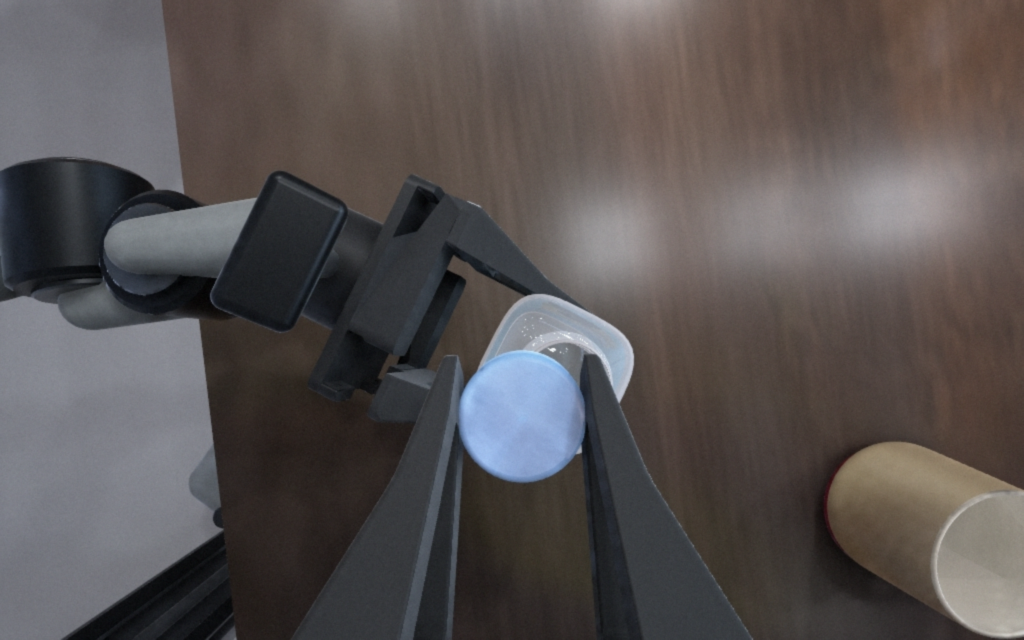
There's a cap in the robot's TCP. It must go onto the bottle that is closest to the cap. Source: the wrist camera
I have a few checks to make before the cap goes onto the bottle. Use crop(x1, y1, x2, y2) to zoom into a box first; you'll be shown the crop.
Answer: crop(330, 260, 670, 600)
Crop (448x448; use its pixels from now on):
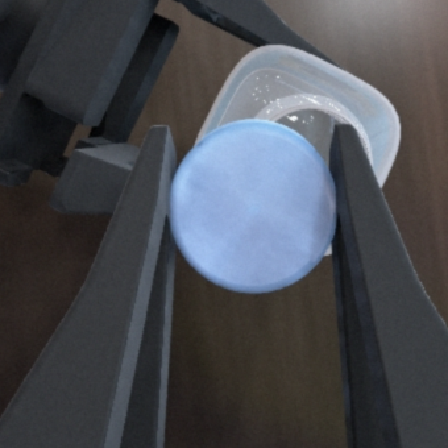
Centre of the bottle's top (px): (312, 167)
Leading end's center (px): (253, 195)
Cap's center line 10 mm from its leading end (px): (253, 204)
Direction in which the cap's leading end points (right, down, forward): [0.03, 0.02, 1.00]
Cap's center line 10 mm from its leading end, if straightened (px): (254, 203)
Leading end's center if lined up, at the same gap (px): (318, 173)
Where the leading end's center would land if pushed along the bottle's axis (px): (252, 187)

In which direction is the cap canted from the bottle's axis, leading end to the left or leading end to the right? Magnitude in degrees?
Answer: 1° right

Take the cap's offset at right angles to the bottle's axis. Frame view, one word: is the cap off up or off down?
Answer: down

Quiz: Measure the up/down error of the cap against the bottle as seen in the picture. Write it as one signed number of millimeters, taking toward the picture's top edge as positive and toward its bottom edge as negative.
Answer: -4 mm
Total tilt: 1°
